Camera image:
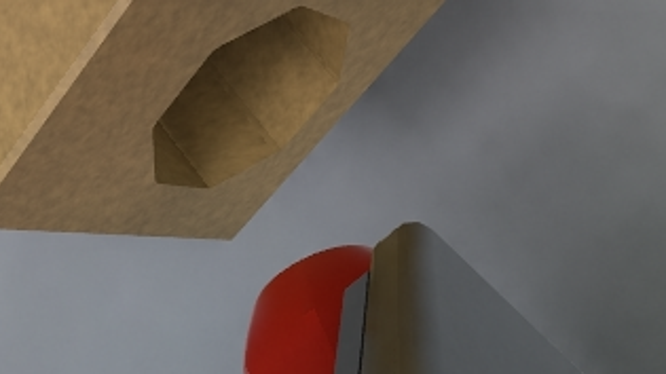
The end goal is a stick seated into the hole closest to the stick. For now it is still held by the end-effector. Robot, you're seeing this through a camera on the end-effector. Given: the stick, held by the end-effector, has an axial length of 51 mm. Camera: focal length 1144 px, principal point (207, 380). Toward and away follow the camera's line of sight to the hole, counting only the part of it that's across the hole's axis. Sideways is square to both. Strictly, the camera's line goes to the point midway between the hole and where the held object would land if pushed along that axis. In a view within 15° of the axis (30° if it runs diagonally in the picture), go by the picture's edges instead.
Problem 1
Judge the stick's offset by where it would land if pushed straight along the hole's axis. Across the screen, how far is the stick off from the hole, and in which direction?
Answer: 4.6 mm to the left

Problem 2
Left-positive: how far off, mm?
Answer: 4.6 mm

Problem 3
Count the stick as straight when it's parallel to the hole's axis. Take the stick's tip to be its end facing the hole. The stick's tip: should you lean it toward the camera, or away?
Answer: toward

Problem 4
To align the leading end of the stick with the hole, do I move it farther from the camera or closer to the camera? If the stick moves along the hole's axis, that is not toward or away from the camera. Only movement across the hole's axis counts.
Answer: Closer

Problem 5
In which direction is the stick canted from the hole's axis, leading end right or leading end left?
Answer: Right

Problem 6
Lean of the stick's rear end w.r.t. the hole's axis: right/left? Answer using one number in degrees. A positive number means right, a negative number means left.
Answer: -11
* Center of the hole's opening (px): (251, 104)
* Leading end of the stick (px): (319, 287)
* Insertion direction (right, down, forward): [-0.55, -0.77, 0.32]
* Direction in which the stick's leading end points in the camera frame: [-0.32, -0.84, 0.44]
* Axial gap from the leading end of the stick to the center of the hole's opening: 14.8 mm
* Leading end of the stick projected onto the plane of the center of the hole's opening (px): (215, 152)
